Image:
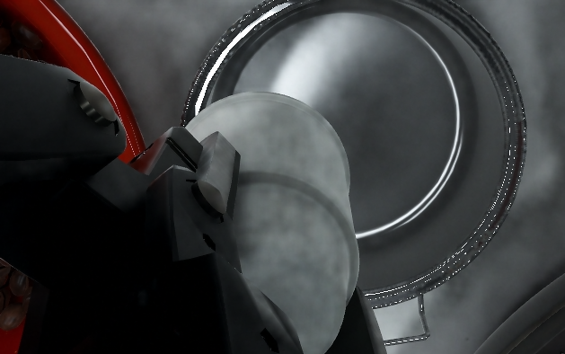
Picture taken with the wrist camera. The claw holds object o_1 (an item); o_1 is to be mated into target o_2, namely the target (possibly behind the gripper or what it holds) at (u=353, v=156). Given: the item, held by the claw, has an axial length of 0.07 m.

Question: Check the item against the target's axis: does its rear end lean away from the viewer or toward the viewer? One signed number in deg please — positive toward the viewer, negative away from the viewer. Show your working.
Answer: Leading end at (259, 179)
50 mm back along its center line: (258, 265)
If it were straight, that would be at (254, 262)
The difference has a component of 3.3 px away from the viewer
At about 4.92 px/mm, that's 3.3 / 4.92 = 0.7 mm
Its rear end leans asin(0.7 / 50) = 1° that way, so its leading end points toward the viewer
Final answer: -1
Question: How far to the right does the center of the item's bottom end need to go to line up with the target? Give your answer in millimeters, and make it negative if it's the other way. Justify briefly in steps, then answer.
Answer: Leading end at (259, 179), target at (353, 156)
Gap along the axis ≈ 20.3 mm
Pushed straight in, it lands at (260, 157)
Its miss has a component of 91.6 px to the left
Scale that way ≈ 3.51 px/mm
Offset = 91.6 / 3.51 = 26.1 mm
Final answer: 26.1
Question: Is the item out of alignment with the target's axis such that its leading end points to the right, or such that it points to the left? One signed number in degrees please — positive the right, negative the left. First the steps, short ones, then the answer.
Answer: Leading end at (259, 179)
50 mm back along its center line: (258, 265)
If it were straight, that would be at (254, 262)
The difference has a component of 3.2 px to the right
At about 5.35 px/mm, that's 3.2 / 5.35 = 0.6 mm
Its rear end leans asin(0.6 / 50) = 1° that way, so its leading end points to the left
Final answer: -1
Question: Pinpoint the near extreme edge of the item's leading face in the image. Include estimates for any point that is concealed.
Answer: (241, 92)
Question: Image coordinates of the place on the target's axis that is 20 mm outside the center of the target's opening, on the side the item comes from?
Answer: (362, 178)
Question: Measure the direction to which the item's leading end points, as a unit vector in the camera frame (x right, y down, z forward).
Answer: [-0.04, -0.32, 0.95]
